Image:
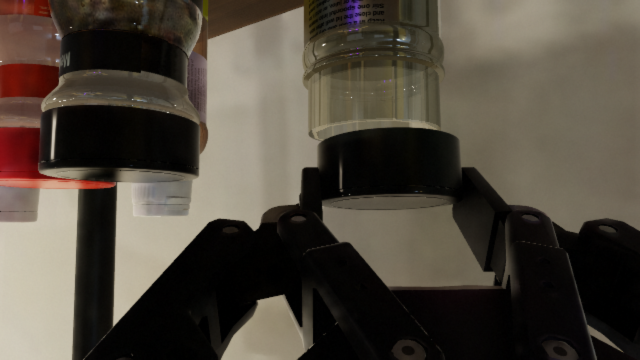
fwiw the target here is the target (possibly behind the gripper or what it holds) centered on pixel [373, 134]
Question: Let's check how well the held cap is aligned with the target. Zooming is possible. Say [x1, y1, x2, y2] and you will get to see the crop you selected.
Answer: [230, 10, 510, 290]
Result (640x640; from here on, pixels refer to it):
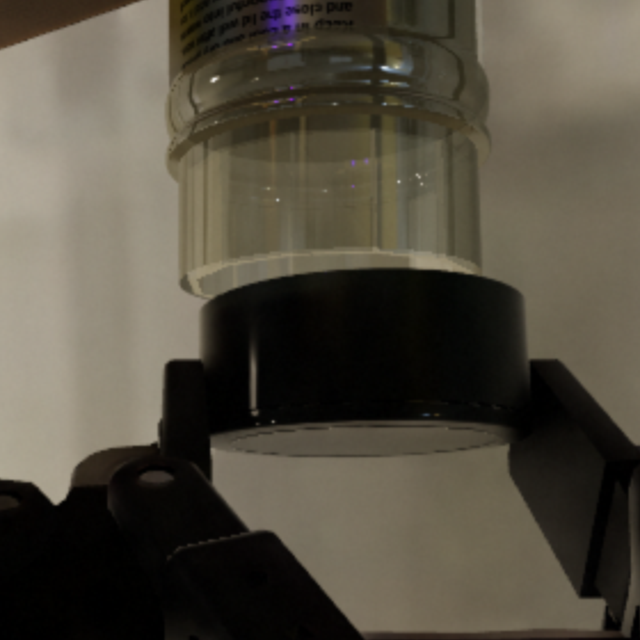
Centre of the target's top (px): (328, 283)
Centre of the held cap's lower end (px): (357, 312)
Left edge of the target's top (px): (187, 288)
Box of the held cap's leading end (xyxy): [198, 266, 524, 346]
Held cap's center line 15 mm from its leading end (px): (360, 400)
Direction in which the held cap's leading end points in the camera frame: [-0.01, -0.99, 0.17]
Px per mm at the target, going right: 5.9
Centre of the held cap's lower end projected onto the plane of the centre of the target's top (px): (357, 283)
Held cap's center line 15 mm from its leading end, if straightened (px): (360, 401)

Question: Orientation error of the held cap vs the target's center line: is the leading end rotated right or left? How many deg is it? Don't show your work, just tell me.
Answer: 0.4° left

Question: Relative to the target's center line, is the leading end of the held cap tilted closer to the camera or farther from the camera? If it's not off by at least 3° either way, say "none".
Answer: Farther
